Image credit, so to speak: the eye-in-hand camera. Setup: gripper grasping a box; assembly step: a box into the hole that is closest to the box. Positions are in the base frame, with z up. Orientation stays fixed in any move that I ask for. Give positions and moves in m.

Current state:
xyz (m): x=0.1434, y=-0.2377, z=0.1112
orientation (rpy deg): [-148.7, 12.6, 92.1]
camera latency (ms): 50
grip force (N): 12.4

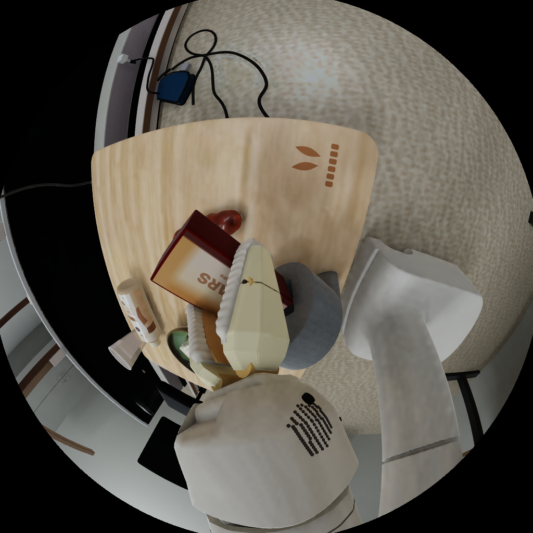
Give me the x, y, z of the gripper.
x=0.1434, y=-0.2377, z=0.1112

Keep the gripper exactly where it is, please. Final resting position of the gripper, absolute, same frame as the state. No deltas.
x=0.1434, y=-0.2377, z=0.1112
